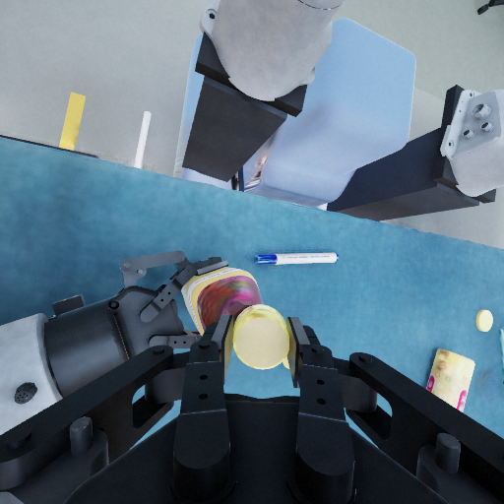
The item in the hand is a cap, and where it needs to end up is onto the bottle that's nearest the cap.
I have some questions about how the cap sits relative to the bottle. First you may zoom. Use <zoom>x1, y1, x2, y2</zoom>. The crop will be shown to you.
<zoom>210, 280, 310, 380</zoom>
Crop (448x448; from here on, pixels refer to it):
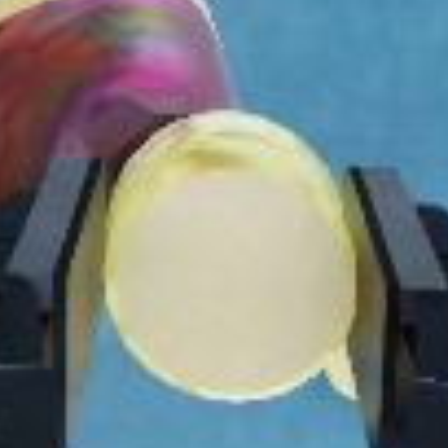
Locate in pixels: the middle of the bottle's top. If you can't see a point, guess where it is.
(182, 198)
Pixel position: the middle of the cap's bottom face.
(225, 226)
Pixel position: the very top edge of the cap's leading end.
(225, 109)
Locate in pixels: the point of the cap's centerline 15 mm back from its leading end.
(226, 260)
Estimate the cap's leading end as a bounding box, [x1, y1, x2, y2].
[108, 111, 342, 341]
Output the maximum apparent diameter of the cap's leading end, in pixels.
235
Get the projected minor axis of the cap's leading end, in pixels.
229
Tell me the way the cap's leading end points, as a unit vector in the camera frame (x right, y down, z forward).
[0.02, 0.01, 1.00]
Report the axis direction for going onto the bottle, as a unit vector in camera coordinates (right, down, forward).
[-0.34, 0.01, 0.94]
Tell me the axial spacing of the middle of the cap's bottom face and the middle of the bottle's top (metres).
0.0161
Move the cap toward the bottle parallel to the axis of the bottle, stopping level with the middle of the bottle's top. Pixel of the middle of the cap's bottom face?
(187, 198)
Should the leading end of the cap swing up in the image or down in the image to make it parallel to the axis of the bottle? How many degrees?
0.3° down
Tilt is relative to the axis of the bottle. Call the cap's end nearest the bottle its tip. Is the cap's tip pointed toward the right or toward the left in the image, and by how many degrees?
Toward the right, 20.8°
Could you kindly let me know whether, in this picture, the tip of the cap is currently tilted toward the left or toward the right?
The tip is tilted toward the right.
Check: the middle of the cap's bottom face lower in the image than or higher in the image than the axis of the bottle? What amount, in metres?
0.0000 m
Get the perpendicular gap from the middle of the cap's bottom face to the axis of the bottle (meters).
0.0007
